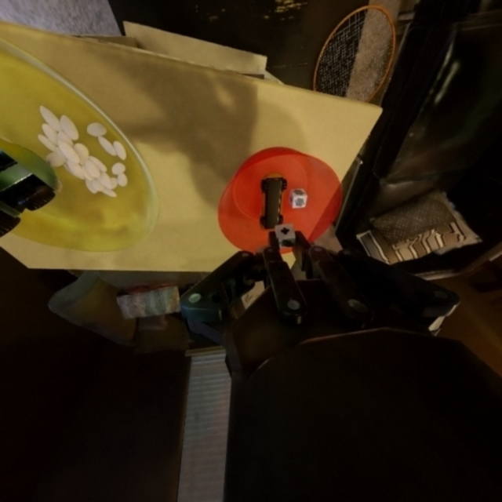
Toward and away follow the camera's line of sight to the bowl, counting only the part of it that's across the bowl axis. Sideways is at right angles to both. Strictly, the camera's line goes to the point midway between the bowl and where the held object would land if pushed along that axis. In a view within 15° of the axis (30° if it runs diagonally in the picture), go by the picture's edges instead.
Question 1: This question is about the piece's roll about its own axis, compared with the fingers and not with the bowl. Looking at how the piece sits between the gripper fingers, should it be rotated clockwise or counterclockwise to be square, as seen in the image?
Clockwise
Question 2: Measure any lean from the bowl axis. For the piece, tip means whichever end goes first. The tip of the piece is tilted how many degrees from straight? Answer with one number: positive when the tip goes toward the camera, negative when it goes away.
+8°
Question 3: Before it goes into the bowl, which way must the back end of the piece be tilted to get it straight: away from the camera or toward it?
The back end must be tilted 8° toward the camera.
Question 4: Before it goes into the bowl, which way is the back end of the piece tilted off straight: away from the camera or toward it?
The back end is tilted 8° away from the camera.
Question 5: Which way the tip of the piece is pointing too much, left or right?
It points too much to the right.
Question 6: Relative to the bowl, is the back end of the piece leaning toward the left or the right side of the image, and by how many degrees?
Toward the left side, 7 degrees
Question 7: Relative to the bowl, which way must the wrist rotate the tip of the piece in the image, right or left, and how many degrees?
Left, 7 degrees
